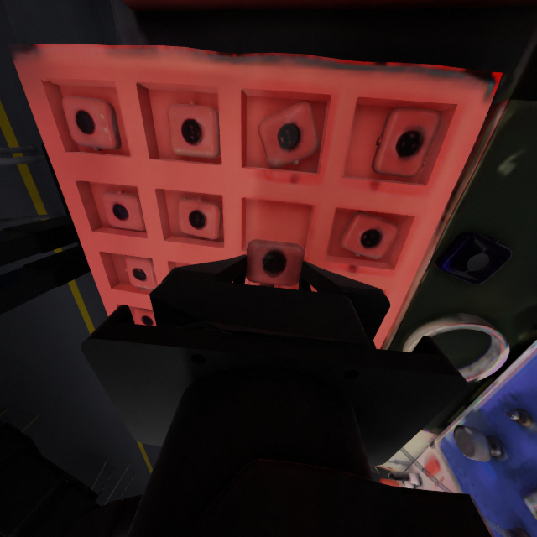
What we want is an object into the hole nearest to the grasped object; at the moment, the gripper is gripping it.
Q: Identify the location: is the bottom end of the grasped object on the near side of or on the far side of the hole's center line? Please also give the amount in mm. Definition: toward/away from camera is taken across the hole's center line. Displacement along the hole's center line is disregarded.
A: 13 mm to the far side
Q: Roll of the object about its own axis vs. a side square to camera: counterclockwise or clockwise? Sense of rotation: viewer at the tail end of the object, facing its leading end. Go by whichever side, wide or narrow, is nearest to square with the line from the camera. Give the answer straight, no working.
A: clockwise
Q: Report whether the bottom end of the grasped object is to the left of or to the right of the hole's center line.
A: right
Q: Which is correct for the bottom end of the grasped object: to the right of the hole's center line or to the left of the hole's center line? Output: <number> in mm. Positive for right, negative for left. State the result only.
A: 7
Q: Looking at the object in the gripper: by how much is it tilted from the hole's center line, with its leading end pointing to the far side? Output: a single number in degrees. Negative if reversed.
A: -2
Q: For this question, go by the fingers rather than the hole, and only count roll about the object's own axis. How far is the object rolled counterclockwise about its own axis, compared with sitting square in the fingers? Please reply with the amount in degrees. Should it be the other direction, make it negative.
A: 0
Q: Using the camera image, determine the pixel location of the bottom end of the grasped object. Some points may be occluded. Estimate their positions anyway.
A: (274, 261)
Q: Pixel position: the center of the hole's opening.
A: (275, 229)
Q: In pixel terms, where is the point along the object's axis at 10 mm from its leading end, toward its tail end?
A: (273, 267)
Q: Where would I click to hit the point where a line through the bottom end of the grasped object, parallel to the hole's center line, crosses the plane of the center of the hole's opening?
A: (278, 245)
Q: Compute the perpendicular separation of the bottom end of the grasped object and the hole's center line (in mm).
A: 15
